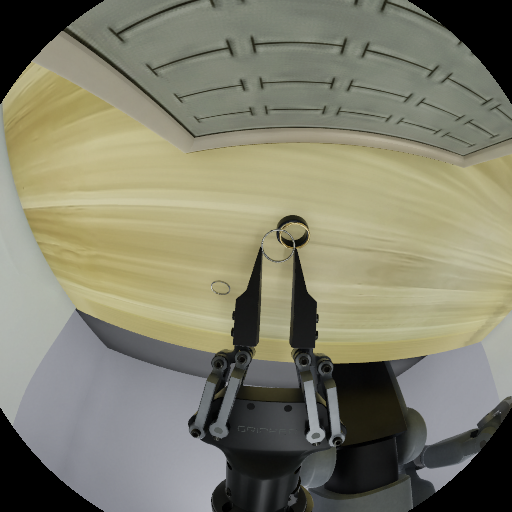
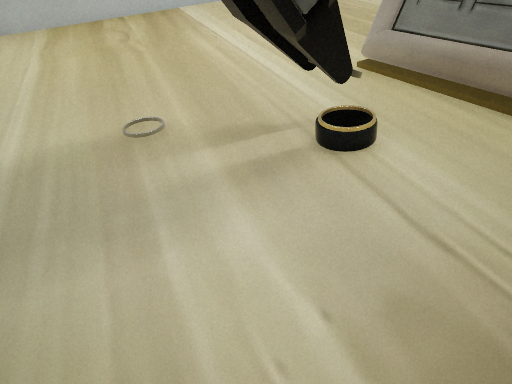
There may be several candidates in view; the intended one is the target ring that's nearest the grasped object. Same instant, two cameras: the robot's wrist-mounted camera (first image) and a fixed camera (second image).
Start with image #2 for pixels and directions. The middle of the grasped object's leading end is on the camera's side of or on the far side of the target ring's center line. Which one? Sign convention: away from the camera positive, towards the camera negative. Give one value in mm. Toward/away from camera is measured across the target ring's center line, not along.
10.7
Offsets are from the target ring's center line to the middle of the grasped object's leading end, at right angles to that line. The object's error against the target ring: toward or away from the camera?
Away
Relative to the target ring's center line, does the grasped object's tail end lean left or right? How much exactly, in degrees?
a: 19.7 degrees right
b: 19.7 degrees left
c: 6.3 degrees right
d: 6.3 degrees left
a
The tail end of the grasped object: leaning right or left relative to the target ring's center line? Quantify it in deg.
19.7 degrees right
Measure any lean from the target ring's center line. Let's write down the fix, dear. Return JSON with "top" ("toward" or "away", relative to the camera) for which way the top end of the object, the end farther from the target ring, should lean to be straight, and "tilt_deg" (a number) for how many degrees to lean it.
{"top": "toward", "tilt_deg": 16.2}
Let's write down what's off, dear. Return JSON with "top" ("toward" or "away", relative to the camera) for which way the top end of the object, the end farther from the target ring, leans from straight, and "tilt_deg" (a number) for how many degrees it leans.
{"top": "away", "tilt_deg": 16.2}
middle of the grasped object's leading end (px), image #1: (278, 245)
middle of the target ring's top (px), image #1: (294, 236)
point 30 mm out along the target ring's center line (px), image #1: (298, 265)
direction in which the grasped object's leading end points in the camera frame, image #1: [0.11, -0.22, 0.97]
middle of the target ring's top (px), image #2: (346, 115)
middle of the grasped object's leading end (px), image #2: (333, 70)
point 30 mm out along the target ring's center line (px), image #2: (348, 32)
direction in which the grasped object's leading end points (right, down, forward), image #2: [-0.29, 0.90, 0.33]
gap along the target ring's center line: 14.0 mm
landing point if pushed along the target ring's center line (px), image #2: (333, 105)
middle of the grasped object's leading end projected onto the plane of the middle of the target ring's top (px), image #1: (278, 233)
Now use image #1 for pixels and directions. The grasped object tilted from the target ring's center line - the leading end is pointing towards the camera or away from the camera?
away
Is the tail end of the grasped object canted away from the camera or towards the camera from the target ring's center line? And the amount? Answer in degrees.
25.3 degrees towards
